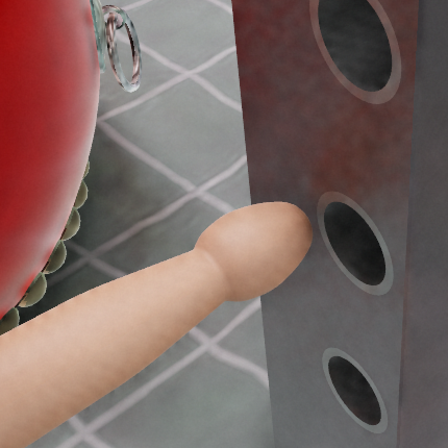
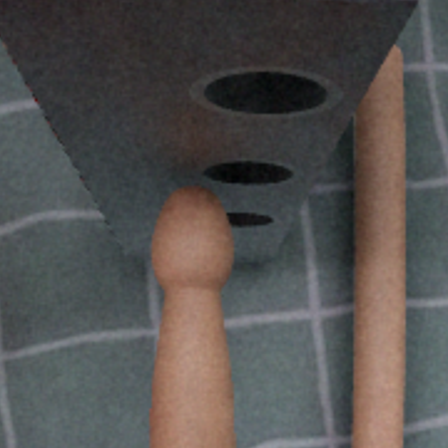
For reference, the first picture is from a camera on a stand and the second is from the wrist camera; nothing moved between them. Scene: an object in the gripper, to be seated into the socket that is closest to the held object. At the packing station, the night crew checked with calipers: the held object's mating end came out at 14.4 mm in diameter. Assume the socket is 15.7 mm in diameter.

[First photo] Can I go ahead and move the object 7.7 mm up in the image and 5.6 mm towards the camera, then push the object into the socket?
Not yet. That move goes the wrong way. Shift the object 7.7 mm down in the image and 5.6 mm towards the camera. Then push it straight in.
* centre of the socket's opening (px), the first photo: (354, 244)
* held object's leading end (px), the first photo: (304, 219)
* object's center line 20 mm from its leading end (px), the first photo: (203, 279)
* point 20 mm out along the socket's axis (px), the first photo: (253, 303)
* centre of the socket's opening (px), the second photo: (247, 173)
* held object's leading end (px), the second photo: (193, 187)
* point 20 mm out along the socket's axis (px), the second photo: (245, 283)
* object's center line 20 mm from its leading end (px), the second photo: (192, 299)
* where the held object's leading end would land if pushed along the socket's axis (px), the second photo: (193, 171)
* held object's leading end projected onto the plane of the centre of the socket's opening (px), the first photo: (317, 212)
